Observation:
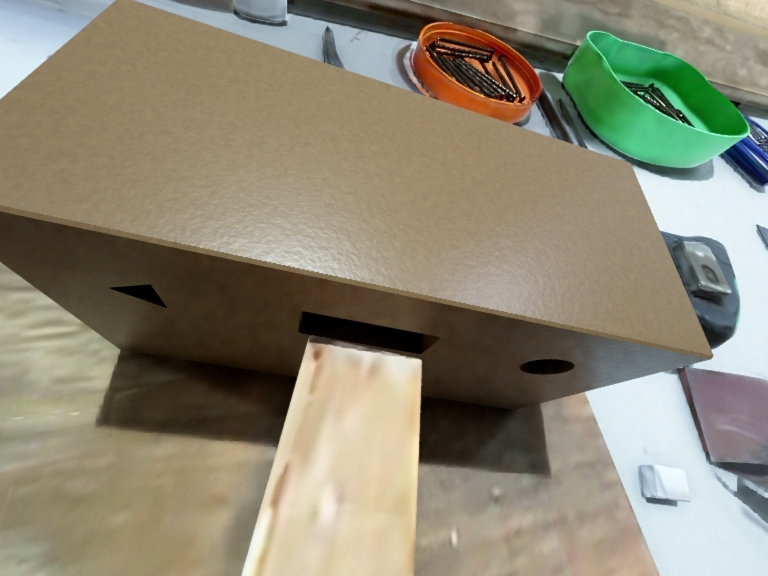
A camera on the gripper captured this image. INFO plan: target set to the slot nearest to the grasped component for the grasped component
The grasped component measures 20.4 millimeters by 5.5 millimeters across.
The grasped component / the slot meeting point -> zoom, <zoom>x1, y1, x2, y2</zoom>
<zoom>220, 230, 550, 560</zoom>
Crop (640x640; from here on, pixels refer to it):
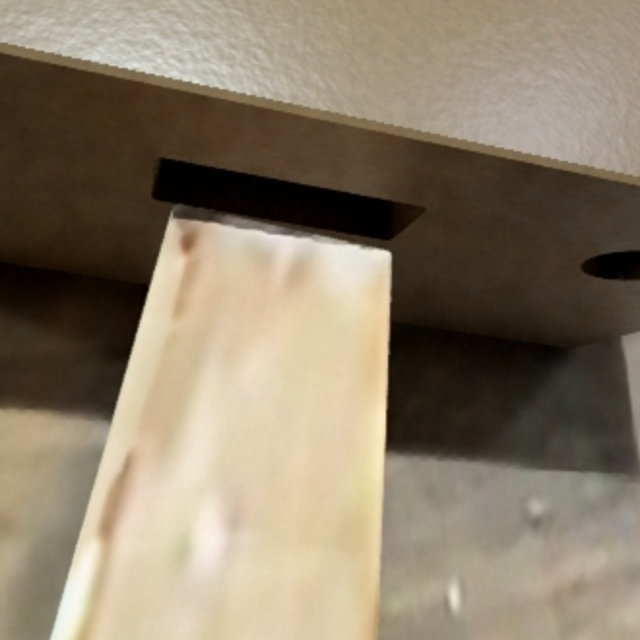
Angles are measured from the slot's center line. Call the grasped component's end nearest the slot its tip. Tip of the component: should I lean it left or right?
Left.
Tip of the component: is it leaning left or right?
Right.
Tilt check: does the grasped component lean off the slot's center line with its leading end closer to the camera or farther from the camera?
Farther
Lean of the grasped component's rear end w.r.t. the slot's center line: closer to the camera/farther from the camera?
Closer
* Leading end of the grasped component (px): (280, 238)
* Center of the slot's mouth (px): (285, 203)
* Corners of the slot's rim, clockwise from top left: (155, 156), (429, 207), (390, 241), (150, 199)
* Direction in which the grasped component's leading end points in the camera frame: [0.10, -0.78, 0.62]
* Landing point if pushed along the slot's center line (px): (284, 201)
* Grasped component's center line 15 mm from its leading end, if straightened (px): (258, 415)
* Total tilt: 8 deg
